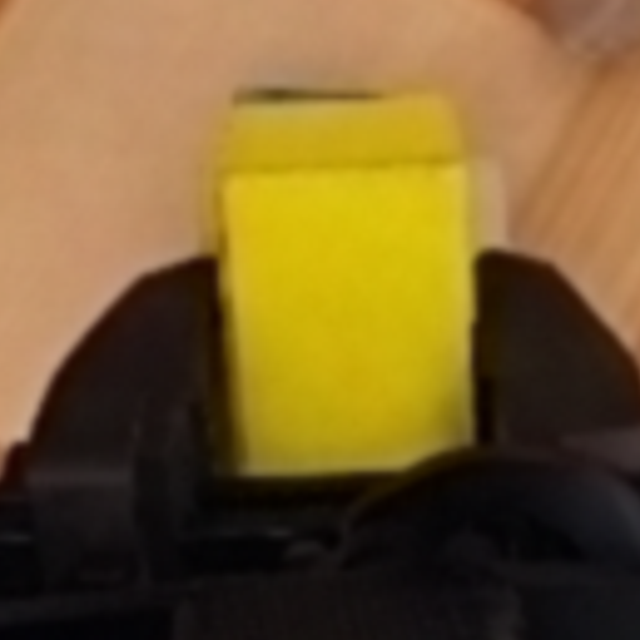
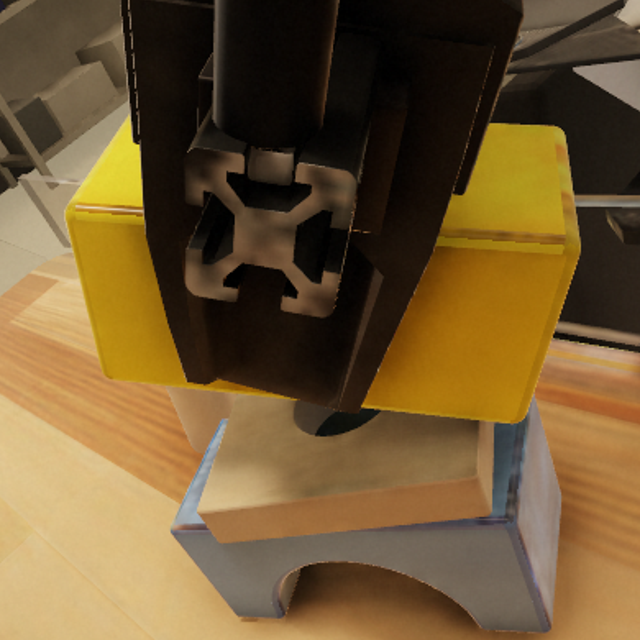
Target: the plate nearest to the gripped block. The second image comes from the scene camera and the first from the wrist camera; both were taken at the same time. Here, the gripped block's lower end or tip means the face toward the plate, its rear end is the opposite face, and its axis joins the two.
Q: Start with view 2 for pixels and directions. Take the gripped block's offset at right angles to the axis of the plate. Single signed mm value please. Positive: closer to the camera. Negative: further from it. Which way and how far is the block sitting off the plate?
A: 0.8
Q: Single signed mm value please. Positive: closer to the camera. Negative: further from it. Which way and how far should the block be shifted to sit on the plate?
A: -0.8
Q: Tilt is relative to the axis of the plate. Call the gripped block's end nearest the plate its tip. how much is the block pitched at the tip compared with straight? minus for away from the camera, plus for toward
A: -12°
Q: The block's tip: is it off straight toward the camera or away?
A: Away, by 12°.
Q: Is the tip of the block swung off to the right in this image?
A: No.
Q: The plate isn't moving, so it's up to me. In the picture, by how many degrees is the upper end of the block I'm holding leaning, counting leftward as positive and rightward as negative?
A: -21°
